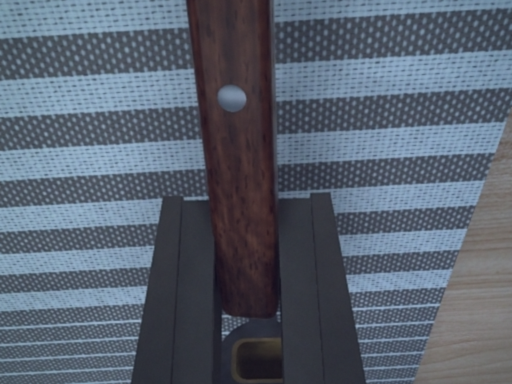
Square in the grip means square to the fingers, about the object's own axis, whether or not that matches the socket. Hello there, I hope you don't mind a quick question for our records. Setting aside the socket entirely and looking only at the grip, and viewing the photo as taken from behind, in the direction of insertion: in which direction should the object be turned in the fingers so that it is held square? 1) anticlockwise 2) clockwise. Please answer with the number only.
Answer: 1
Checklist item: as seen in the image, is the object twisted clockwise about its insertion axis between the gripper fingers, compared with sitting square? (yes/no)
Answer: Yes
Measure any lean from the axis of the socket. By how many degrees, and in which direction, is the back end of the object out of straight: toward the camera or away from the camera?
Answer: 5°, away from the camera
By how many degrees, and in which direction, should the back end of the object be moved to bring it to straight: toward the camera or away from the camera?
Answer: 5°, toward the camera
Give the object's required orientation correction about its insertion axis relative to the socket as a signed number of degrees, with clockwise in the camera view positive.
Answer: -8°
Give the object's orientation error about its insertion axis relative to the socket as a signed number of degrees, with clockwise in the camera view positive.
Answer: 8°
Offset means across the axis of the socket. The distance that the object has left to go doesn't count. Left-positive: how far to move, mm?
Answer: -2.2 mm
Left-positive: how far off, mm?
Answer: 2.2 mm
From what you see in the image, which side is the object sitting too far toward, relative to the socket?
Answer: The left
